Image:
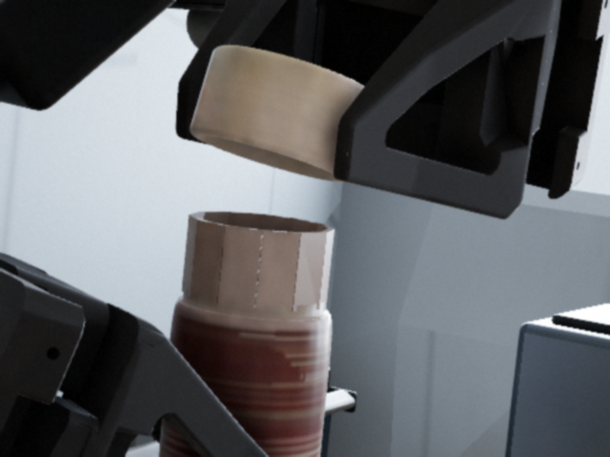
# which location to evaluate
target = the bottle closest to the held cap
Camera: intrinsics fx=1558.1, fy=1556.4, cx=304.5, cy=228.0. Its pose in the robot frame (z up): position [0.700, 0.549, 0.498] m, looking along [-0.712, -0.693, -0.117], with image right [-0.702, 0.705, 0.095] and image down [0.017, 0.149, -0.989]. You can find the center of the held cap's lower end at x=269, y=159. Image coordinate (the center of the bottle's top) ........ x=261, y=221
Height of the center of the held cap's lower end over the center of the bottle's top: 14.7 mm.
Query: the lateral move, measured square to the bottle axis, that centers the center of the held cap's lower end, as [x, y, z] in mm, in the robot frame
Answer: [0.1, -0.4, 0.0]

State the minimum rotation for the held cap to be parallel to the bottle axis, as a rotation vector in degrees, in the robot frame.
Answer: [1, 15, 0]

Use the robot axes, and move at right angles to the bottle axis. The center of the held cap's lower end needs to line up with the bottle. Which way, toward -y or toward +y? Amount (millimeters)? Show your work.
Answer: Move to the right ≈ -0.4 mm, along [-0.72, 0.70, 0.00]
Move further from the camera ≈ 0.2 mm, along [-0.70, -0.72, 0.00]
y: -0.4 × 0.7 + 0.2 × -0.72 = -0.4 mm
Answer: 0.4 mm -y

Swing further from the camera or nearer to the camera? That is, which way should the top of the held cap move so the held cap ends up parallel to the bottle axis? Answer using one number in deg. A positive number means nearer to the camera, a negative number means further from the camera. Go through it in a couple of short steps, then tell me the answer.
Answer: If it were straight, the held cap would be seen about 86° from end-on
It's seen about 95° from end-on
Its top leans 95 - 86 = 9° further from the camera, so its bottom points nearer to the camera
Answer: 9

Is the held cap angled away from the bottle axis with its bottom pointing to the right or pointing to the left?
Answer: Left
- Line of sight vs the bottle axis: 83 degrees
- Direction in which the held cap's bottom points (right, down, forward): [-0.29, 0.96, -0.05]
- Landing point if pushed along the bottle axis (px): x=263, y=221
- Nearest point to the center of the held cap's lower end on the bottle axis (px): x=267, y=159
